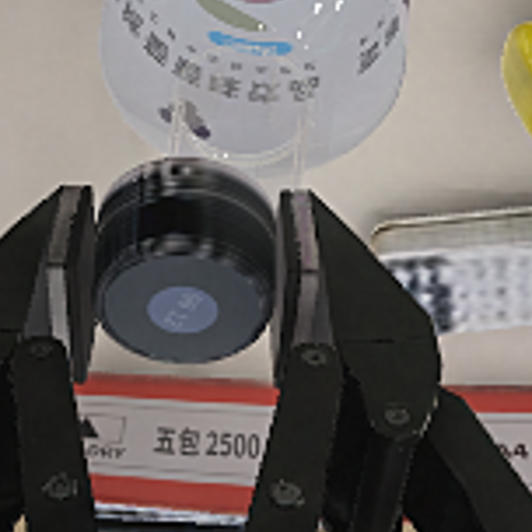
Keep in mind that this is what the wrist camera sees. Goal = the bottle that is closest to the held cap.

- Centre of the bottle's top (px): (233, 170)
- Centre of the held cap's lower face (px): (186, 224)
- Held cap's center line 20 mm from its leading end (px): (182, 309)
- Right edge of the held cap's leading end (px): (276, 232)
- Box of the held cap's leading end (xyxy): [96, 154, 277, 286]
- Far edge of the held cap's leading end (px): (177, 285)
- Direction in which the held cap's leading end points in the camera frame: [0.08, -0.65, 0.76]
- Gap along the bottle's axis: 9.5 mm
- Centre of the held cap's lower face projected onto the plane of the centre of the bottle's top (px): (192, 189)
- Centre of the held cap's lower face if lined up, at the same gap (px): (228, 205)
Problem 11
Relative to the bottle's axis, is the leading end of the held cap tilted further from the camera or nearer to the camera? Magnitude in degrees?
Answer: Nearer, 1.5°
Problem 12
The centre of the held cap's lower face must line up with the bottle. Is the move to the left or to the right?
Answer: Right
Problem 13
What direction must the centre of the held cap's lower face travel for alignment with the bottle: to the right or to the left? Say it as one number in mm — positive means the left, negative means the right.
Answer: -6.7
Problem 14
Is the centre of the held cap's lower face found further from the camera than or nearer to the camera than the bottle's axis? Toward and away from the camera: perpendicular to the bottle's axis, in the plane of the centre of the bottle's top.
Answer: Further
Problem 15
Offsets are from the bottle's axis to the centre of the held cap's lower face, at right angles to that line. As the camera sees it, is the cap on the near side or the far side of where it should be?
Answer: the far side
